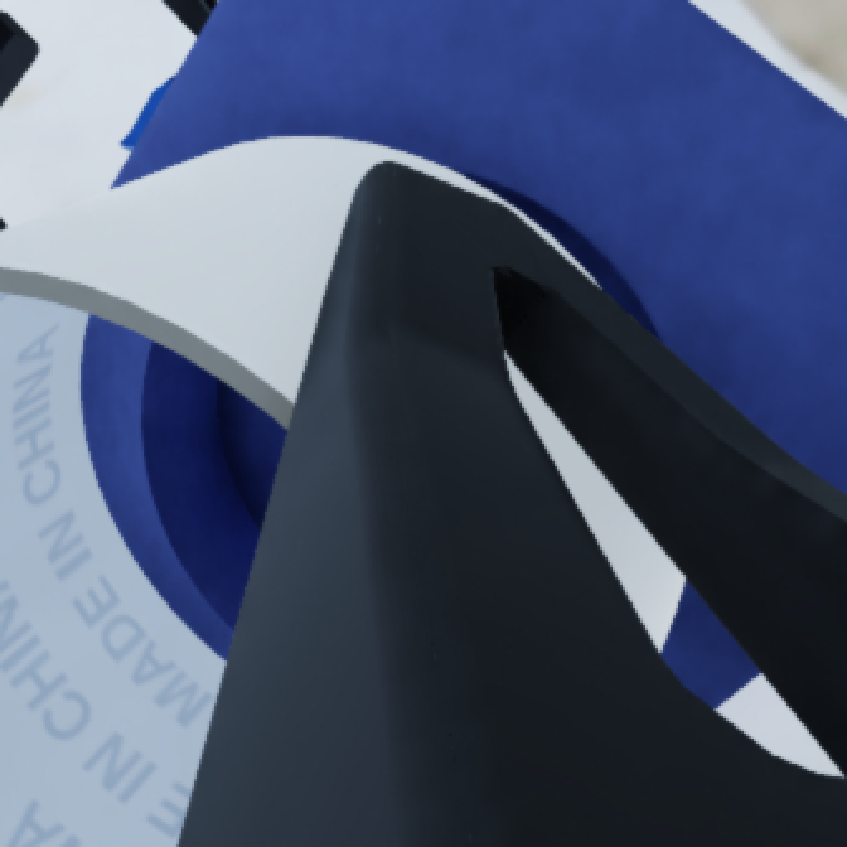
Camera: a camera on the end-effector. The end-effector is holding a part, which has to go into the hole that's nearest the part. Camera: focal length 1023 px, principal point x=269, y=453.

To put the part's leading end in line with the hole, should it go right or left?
left

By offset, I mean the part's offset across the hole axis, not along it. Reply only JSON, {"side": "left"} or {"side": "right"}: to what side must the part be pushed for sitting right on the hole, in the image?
{"side": "left"}

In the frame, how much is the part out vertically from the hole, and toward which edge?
4.3 mm, toward the top edge

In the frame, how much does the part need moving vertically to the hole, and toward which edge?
4.3 mm, toward the bottom edge

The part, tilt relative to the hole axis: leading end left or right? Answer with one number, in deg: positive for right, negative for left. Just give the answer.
7

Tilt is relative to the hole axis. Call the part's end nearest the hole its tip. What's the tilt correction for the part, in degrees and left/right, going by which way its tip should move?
7° left

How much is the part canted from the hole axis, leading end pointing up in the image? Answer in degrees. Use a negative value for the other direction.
12
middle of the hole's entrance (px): x=384, y=455
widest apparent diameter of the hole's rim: 568 px
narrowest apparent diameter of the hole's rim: 524 px
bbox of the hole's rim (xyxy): [141, 164, 685, 713]
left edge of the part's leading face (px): x=72, y=432
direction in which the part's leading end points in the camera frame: [0.50, -0.43, 0.75]
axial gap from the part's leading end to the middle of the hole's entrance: 29.5 mm
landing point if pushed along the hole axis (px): x=403, y=428
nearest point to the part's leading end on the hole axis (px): x=309, y=514
